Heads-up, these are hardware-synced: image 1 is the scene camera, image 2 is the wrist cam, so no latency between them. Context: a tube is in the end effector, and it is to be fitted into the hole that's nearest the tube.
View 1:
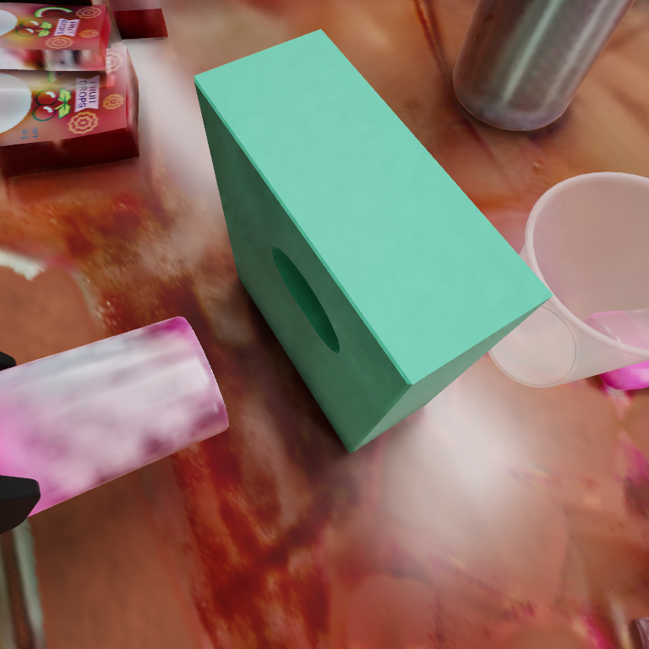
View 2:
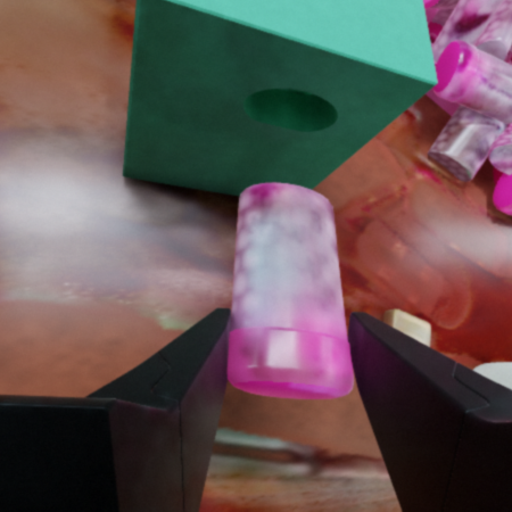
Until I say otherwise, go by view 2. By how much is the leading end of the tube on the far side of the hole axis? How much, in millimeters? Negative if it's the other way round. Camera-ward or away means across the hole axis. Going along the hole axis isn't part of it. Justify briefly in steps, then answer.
View 2: leading end at (288, 201), hole at (292, 110)
View 1: leading end at (205, 368), hole at (304, 297)
Let g be the gap along the axis, d the offset away from view 2's camera, and s the offset to the right in view 2
s ≈ -2.1 mm
In view 2 it looks 30.6 mm out along the axis: 0.79 g + 0.61 d + 0.01 s = 30.6
In view 1 it looks 4.4 mm across the axis (down is positive): 0.75 d + 0.66 s = 4.4
Solving: g = 32.8 mm, d = 7.7 mm
Answer: 7.7

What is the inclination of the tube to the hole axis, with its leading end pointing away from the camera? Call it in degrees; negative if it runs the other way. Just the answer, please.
12

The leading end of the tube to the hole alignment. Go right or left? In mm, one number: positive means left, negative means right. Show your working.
Leading end at (288, 201), hole at (292, 110)
Gap along the axis ≈ 32.7 mm
Pushed straight in, it lands at (287, 123)
Its miss has a component of 5.6 px left
Scale that way ≈ 2.68 px/mm
Offset = 5.6 / 2.68 = 2.1 mm
Answer: -2.1
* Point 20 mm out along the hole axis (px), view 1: (240, 331)
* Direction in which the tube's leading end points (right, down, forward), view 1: [0.86, -0.32, 0.40]
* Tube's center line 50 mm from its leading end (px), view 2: (291, 340)
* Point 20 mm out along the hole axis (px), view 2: (293, 158)
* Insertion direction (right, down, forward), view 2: [0.02, -0.95, 0.32]
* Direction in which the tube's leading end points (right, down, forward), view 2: [0.04, -0.86, 0.51]
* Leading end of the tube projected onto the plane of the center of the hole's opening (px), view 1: (306, 313)

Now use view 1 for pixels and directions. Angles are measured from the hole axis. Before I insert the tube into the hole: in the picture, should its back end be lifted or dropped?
Dropped

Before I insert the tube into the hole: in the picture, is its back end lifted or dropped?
Lifted
